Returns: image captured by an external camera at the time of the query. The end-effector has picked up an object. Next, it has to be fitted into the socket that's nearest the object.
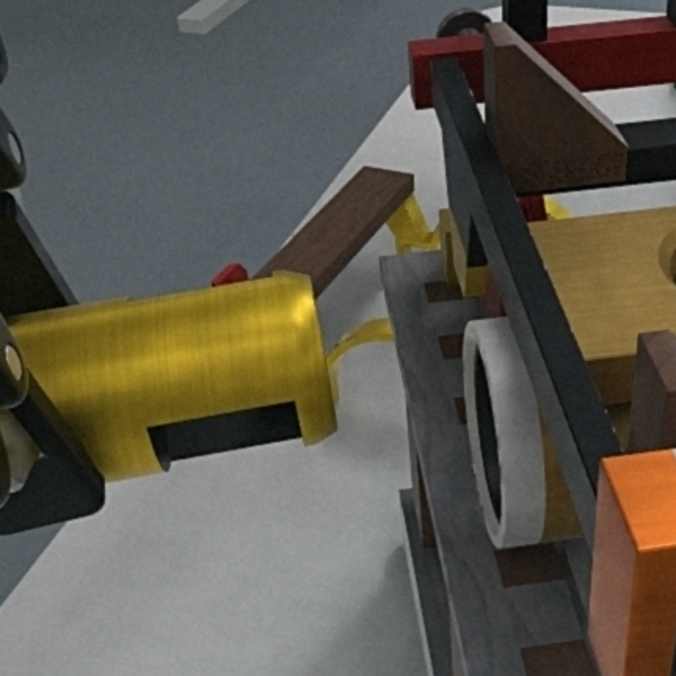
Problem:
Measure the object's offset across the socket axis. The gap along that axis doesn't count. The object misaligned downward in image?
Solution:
No
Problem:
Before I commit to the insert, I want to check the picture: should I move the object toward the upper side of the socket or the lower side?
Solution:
Move it toward the lower side in the picture.
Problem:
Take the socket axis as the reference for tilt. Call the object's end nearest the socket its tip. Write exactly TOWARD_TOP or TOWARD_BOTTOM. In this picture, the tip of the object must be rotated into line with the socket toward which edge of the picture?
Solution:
TOWARD_BOTTOM
